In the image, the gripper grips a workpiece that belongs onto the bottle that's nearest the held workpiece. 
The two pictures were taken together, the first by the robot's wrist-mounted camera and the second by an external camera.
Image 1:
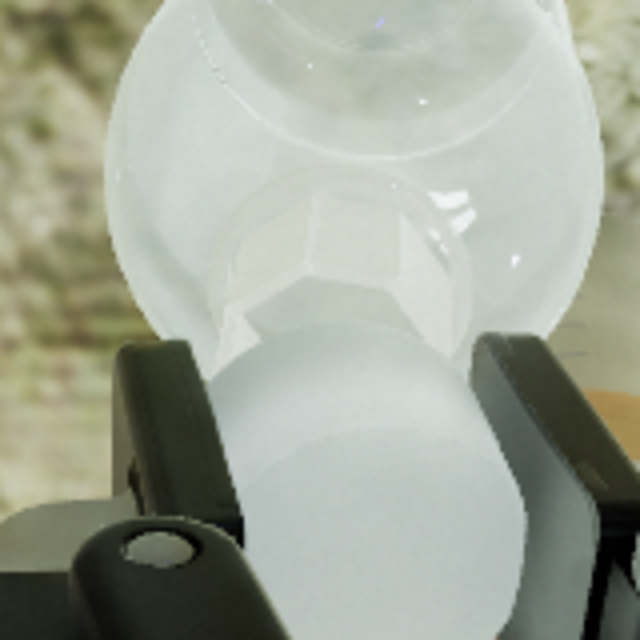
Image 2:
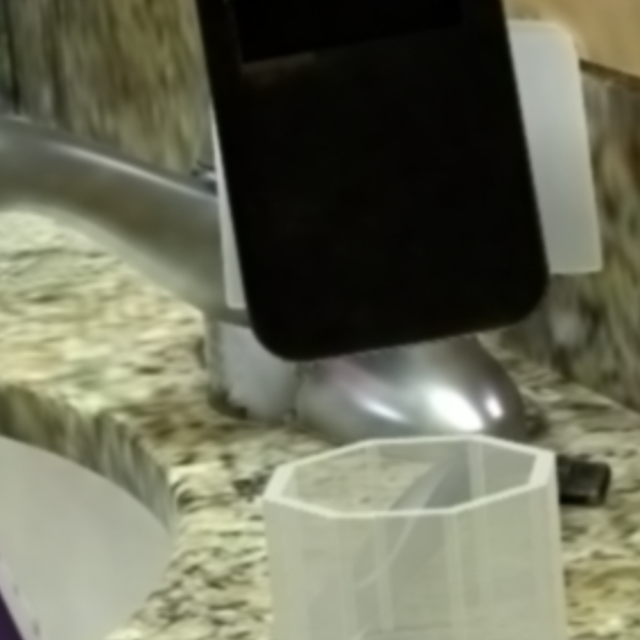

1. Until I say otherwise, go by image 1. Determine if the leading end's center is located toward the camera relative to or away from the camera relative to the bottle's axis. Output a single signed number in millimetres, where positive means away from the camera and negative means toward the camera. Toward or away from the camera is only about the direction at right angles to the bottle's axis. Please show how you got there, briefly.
Image 1: leading end at (329, 463), bottle at (330, 371)
Image 2: leading end at (415, 289), bottle at (409, 474)
Let g be the gap along the axis, d the offset away from image 1's camera, and s the offset to the right in image 1
s ≈ 1.0 mm
In image 1 it looks 8.2 mm out along the axis: 0.48 g + 0.88 d - 0.01 s = 8.2
In image 2 it looks 14.2 mm out along the axis: 0.96 g - 0.01 d + 0.27 s = 14.2
Solving: g = 14.5 mm, d = 1.4 mm
So: 1.4
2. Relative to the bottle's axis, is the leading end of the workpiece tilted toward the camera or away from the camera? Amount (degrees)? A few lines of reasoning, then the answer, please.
Leading end at (329, 463)
10 mm back along its center line: (350, 522)
If it were straight, that would be at (322, 523)
The difference has a component of 2.9 px toward the camera
At about 9.76 px/mm, that's 2.9 / 9.76 = 0.3 mm
Its back end leans asin(0.3 / 10) = 2° that way, so its leading end points away from the camera
So: 2° away
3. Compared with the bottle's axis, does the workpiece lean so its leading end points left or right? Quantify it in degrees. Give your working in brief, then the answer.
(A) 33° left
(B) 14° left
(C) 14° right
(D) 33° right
Leading end at (329, 463)
10 mm back along its center line: (350, 522)
If it were straight, that would be at (322, 523)
The difference has a component of 27.6 px right
At about 11.58 px/mm, that's 27.6 / 11.58 = 2.4 mm
Its back end leans asin(2.4 / 10) = 14° that way, so its leading end points left
So: B
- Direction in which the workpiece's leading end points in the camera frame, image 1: [-0.03, -0.48, 0.88]
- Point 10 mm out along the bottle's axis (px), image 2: (399, 350)
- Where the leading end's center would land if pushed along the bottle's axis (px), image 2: (429, 470)
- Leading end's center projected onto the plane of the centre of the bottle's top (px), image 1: (338, 386)
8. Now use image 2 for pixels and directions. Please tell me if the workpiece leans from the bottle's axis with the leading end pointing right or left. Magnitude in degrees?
1° right
